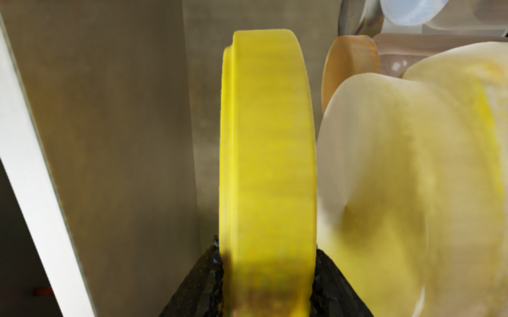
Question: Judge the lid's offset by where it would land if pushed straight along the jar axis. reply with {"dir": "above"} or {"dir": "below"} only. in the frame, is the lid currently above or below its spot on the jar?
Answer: {"dir": "above"}
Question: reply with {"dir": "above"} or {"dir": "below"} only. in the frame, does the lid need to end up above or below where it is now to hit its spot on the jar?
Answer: {"dir": "below"}
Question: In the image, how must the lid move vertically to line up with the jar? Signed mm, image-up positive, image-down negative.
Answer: -9 mm
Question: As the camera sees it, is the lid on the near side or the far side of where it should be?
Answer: the near side
